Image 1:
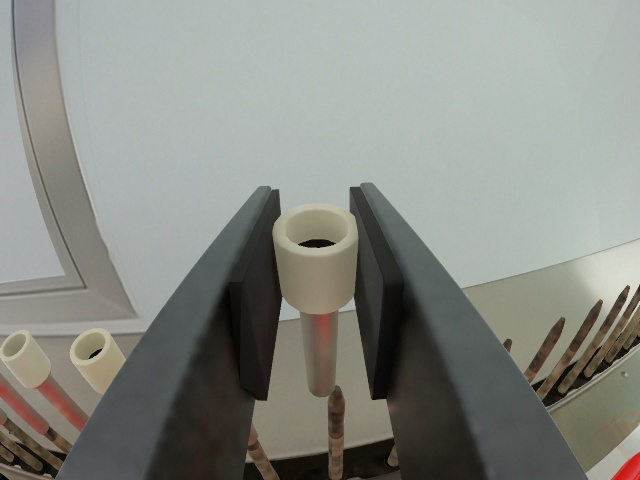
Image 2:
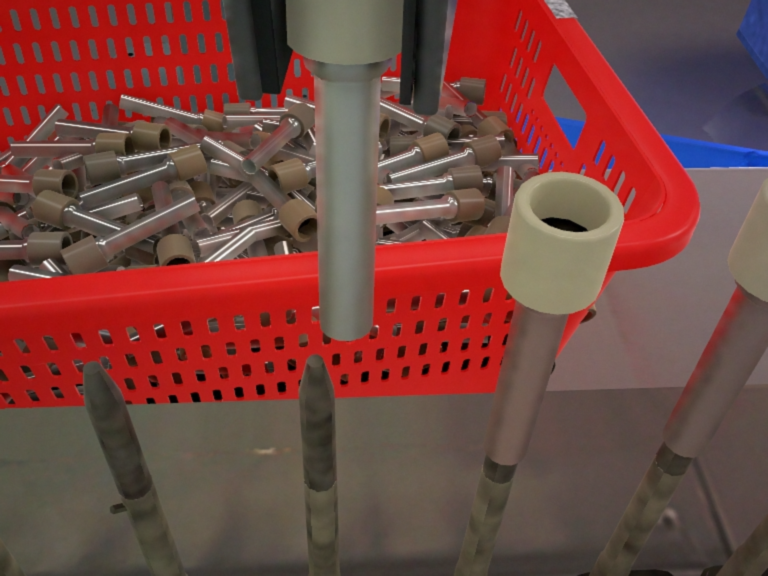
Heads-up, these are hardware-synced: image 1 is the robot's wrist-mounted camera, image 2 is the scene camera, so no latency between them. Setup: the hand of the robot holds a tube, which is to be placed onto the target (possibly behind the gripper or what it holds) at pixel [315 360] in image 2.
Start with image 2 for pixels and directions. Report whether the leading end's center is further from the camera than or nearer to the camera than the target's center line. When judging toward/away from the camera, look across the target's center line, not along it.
Further
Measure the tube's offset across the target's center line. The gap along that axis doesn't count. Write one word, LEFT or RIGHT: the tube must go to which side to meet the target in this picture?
LEFT
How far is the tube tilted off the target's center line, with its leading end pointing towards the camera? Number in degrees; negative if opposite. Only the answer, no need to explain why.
8
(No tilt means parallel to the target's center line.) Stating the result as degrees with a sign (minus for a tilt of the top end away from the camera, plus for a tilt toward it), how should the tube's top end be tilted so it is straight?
+8°
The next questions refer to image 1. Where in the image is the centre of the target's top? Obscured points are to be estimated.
[336, 388]
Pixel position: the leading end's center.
[321, 385]
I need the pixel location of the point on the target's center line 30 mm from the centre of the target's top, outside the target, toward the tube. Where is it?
[336, 350]
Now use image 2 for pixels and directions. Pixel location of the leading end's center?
[346, 323]
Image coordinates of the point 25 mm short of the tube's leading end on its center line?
[346, 232]
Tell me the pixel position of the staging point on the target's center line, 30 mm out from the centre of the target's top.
[311, 269]
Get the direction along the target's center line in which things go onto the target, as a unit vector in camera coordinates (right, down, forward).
[-0.04, 0.69, 0.72]
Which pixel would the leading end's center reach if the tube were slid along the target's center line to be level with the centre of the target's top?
[346, 350]
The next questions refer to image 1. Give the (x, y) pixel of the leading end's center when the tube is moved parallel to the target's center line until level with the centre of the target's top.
[322, 396]
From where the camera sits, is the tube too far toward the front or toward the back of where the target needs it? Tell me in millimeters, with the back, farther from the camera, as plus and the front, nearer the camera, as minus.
-4.0 mm
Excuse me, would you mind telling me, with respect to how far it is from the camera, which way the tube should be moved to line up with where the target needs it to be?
Farther from the camera
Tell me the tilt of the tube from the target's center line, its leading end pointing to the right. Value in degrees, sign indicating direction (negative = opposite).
-1
